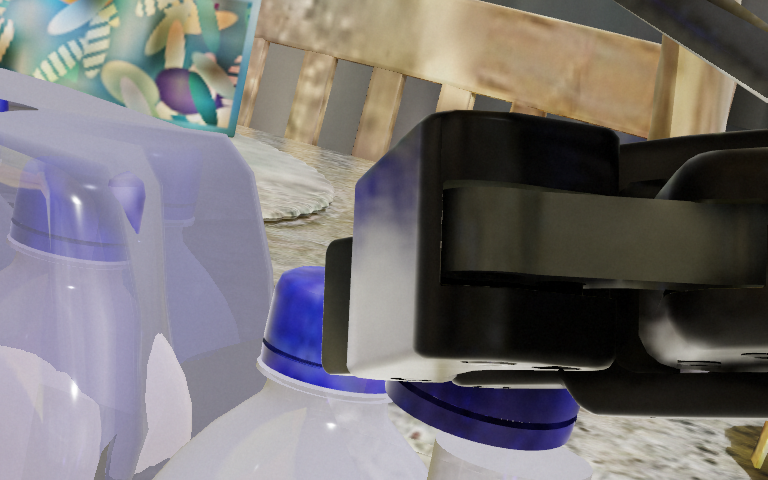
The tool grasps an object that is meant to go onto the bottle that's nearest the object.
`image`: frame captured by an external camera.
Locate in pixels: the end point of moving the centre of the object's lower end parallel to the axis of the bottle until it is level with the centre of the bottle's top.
(468, 450)
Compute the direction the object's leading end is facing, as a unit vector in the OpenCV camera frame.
[-0.26, 0.93, 0.25]
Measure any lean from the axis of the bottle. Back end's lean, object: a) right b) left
a
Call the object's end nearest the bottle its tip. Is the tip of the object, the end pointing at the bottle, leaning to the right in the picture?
No
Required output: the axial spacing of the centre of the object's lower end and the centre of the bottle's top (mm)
7 mm
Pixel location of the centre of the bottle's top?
(514, 452)
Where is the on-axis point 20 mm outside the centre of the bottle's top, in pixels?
(541, 334)
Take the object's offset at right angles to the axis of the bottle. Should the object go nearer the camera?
No
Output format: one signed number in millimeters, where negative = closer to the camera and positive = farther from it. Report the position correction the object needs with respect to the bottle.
5
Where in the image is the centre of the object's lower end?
(477, 409)
